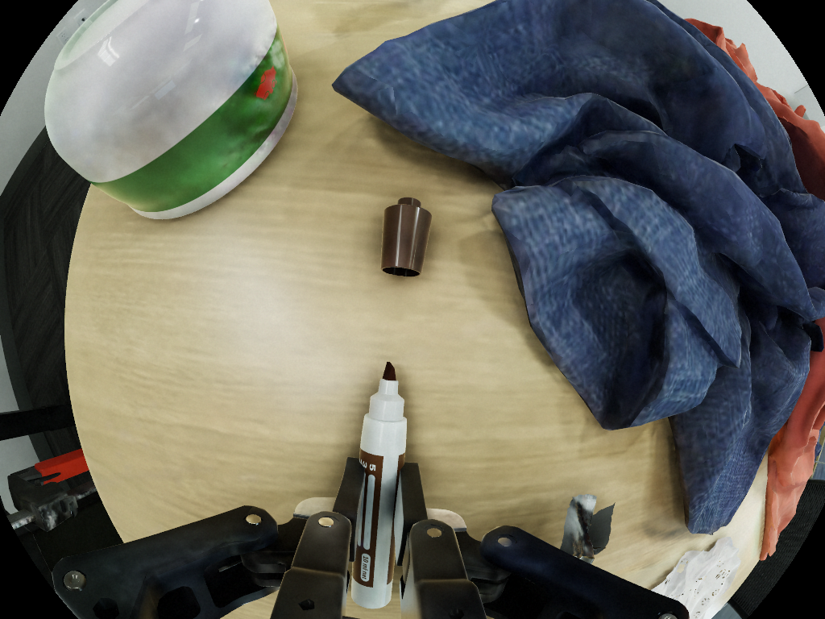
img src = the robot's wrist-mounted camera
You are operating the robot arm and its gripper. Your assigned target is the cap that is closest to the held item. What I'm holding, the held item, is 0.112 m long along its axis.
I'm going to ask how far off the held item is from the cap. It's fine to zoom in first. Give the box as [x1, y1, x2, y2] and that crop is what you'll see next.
[290, 240, 540, 490]
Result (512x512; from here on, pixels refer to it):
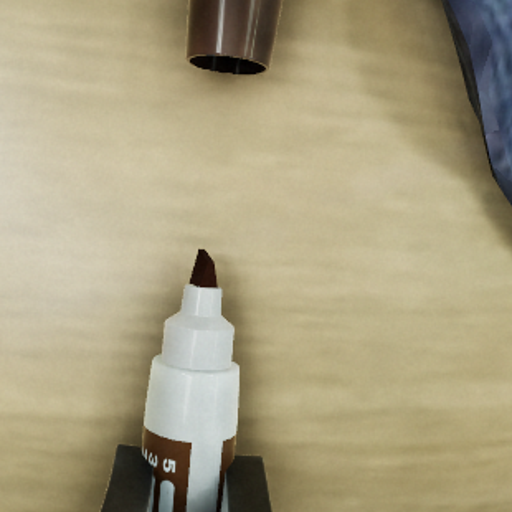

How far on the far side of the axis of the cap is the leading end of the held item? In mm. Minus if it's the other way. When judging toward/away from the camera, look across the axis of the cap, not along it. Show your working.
Leading end at (205, 249), cap at (227, 65)
Gap along the axis ≈ 33.3 mm
Pushed straight in, it lands at (226, 67)
Its miss has a component of 2.4 px farther from the camera
Scale that way ≈ 1.19 px/mm
Offset = 2.4 / 1.19 = 2.0 mm
=> 2.0

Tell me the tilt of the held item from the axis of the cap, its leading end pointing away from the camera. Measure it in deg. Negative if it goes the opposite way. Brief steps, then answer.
If it were straight, the held item would be seen about 94° from end-on
It's seen about 93° from end-on
Its rear end leans 94 - 93 = 1° closer to the camera, so its leading end points farther from the camera
=> 1

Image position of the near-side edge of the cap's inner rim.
(228, 56)

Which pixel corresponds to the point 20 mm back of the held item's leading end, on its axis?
(195, 358)

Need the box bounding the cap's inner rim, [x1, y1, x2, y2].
[189, 55, 265, 74]

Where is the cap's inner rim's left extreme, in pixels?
(189, 60)

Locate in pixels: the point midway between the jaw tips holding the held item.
(184, 494)

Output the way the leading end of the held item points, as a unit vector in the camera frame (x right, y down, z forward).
[0.10, -0.99, 0.12]

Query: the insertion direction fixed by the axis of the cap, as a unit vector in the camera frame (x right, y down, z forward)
[0.11, -0.99, 0.11]

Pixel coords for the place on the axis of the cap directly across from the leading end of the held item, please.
(206, 250)
